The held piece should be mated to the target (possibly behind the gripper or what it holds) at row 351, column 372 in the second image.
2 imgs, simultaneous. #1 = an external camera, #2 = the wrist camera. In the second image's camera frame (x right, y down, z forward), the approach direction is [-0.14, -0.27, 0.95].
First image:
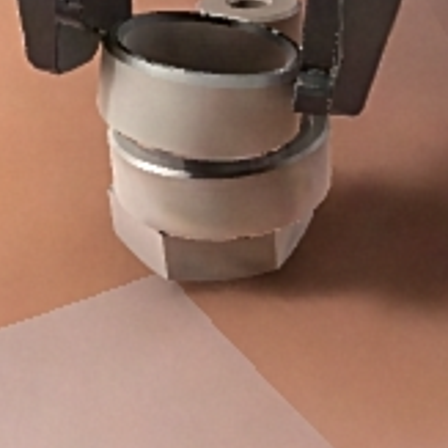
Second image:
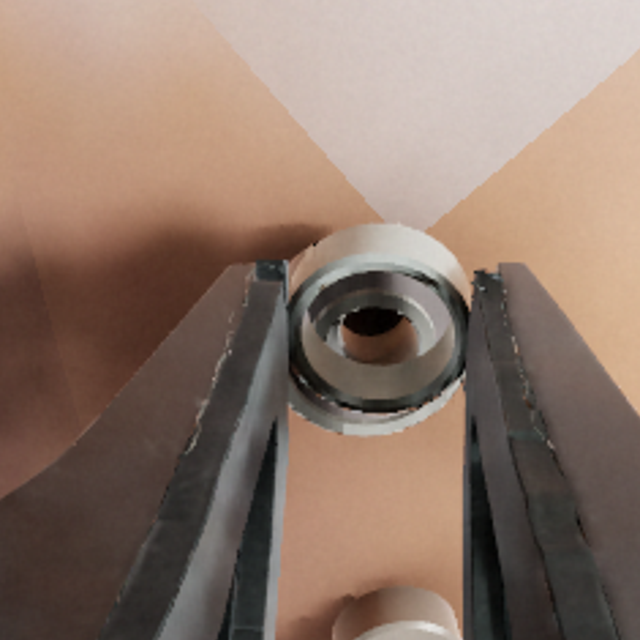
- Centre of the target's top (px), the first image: [218, 117]
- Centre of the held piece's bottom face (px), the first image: [198, 117]
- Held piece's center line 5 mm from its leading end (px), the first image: [204, 63]
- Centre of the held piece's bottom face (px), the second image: [379, 301]
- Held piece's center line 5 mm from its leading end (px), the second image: [378, 329]
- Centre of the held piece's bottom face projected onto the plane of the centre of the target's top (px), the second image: [374, 284]
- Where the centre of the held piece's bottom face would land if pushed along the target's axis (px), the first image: [201, 155]
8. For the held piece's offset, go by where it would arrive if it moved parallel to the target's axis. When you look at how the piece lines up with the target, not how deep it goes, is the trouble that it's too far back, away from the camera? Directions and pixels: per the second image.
No
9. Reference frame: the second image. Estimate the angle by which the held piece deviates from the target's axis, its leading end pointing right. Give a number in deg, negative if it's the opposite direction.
+10
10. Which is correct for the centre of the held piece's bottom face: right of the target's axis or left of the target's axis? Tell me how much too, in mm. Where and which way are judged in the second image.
2 mm right
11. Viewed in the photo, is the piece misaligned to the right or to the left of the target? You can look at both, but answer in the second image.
Right
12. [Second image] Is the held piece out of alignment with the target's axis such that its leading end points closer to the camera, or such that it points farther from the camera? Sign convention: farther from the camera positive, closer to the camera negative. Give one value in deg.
-1
